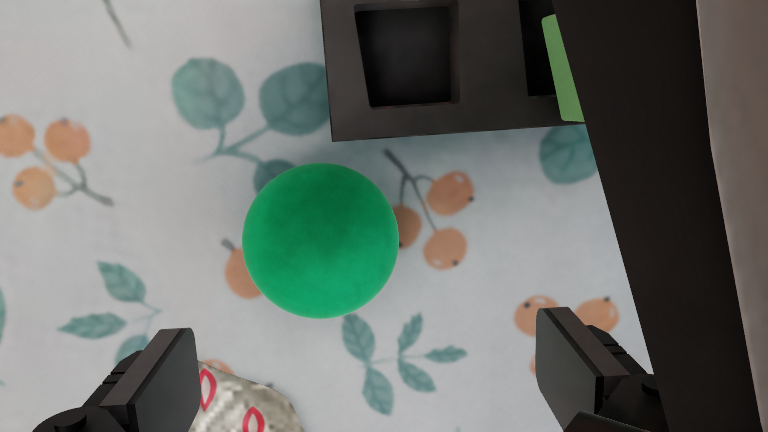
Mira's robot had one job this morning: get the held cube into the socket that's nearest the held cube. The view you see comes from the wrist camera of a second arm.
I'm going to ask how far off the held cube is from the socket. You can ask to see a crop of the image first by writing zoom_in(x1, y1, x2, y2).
zoom_in(470, 0, 700, 230)
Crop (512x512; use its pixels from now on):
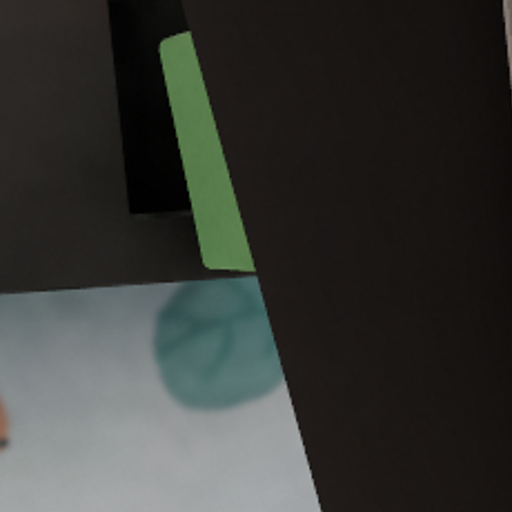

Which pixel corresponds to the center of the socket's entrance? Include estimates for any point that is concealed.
(221, 98)

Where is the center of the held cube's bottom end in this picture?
(279, 139)

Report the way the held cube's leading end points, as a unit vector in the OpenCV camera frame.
[-0.11, -0.18, 0.98]

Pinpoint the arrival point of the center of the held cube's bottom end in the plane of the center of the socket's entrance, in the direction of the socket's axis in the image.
(260, 140)

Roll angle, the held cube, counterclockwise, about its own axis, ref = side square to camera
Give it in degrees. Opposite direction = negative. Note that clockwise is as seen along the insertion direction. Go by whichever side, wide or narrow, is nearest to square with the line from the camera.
1

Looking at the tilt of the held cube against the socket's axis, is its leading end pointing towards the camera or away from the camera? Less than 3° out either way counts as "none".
towards

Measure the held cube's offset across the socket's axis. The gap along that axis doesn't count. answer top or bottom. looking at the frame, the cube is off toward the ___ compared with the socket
bottom

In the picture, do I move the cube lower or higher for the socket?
Move it higher in the picture.

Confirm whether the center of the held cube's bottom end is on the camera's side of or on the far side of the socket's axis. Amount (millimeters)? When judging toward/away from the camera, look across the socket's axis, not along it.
far side, 6.3 mm

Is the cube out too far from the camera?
Yes

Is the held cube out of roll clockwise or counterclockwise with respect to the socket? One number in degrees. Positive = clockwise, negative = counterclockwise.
-6

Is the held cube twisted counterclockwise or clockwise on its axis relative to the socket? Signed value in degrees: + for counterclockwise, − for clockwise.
6
